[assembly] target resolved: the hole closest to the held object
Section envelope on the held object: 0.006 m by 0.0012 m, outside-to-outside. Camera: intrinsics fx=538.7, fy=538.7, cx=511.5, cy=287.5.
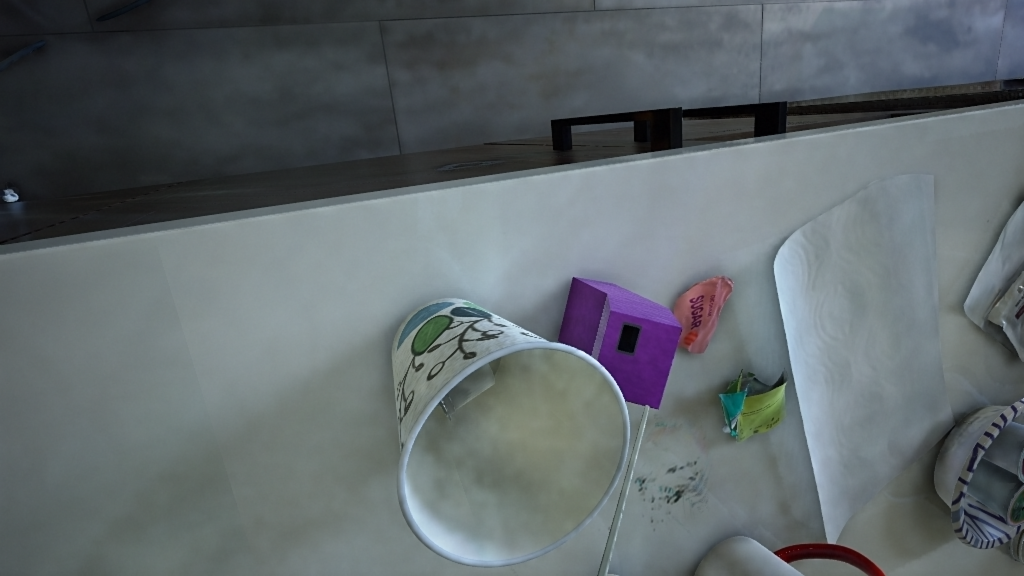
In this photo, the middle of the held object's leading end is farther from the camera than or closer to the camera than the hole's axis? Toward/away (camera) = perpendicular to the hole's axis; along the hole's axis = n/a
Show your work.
Leading end at [645, 412], hole at [628, 338]
Gap along the axis ≈ 79.0 mm
Pushed straight in, it lands at [627, 342]
Its miss has a component of 2.7 px farther from the camera
Scale that way ≈ 2.19 px/mm
Offset = 2.7 / 2.19 = 1.2 mm
Final answer: farther

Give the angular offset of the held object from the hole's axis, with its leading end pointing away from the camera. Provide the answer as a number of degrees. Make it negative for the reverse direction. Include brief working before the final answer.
Leading end at [645, 412]
50 mm back along its center line: [623, 495]
If it were straight, that would be at [671, 506]
The difference has a component of 17.8 px closer to the camera
At about 4.39 px/mm, that's 17.8 / 4.39 = 4.1 mm
Its back end leans asin(4.1 / 50) = 5° that way, so its leading end points farther from the camera
Final answer: 5

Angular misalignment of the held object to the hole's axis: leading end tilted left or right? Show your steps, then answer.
Leading end at [645, 412]
50 mm back along its center line: [623, 495]
If it were straight, that would be at [671, 506]
The difference has a component of 42.7 px left
At about 4.75 px/mm, that's 42.7 / 4.75 = 9.0 mm
Its back end leans asin(9.0 / 50) = 10° that way, so its leading end points right
Final answer: right

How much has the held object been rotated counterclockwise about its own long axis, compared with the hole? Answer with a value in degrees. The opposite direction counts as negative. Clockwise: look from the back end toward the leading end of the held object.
4
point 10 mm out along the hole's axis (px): [630, 345]
